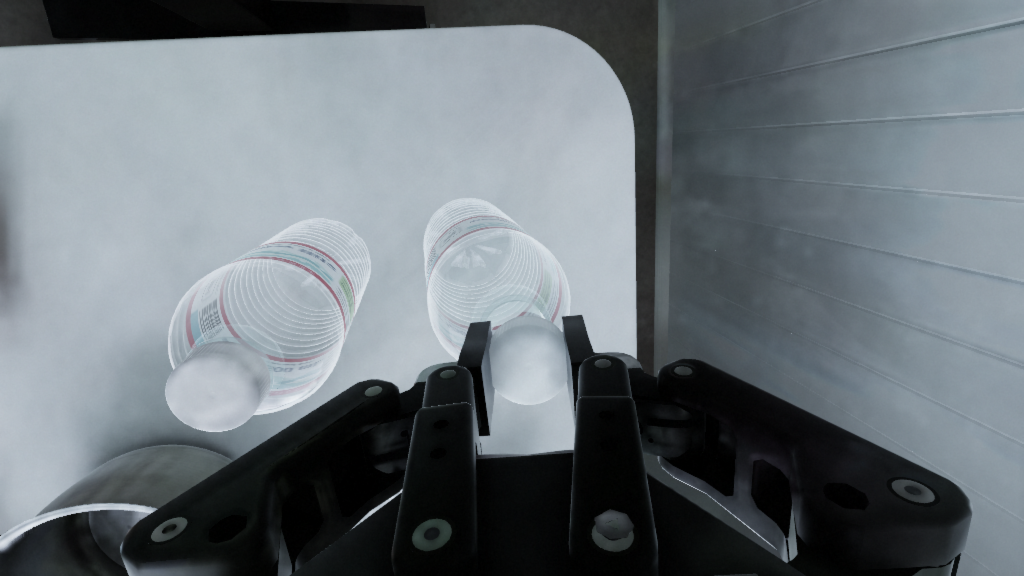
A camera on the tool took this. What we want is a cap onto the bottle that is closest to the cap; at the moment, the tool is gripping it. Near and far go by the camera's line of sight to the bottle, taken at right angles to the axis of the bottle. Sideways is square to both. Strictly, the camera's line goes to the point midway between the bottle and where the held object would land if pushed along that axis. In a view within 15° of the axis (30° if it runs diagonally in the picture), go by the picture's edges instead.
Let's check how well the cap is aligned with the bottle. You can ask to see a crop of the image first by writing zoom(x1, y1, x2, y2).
zoom(450, 250, 610, 410)
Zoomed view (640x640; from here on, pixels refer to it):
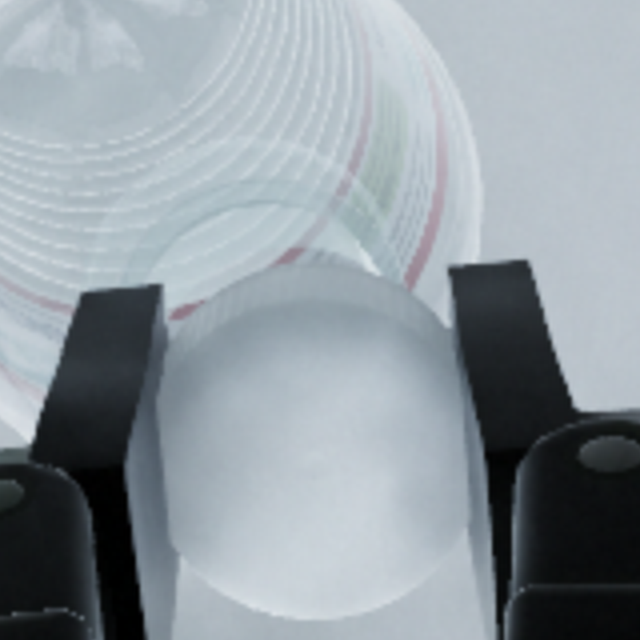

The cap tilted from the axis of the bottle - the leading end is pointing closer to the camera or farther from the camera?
farther

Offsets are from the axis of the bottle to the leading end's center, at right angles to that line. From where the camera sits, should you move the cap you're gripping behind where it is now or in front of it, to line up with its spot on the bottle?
In front

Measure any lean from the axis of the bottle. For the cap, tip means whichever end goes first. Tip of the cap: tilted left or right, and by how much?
Right by 9°

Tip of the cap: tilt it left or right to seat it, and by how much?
Left by 9°

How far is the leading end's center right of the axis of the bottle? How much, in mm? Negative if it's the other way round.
0.3

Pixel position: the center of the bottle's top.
(261, 328)

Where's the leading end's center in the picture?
(314, 418)

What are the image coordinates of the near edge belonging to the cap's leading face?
(242, 276)

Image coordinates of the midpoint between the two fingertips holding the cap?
(311, 373)

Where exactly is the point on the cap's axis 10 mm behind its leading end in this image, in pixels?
(313, 460)

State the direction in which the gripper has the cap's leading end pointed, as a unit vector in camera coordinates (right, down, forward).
[0.03, -0.19, 0.98]

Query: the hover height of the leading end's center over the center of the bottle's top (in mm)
16.1

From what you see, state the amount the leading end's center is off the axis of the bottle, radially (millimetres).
2.4
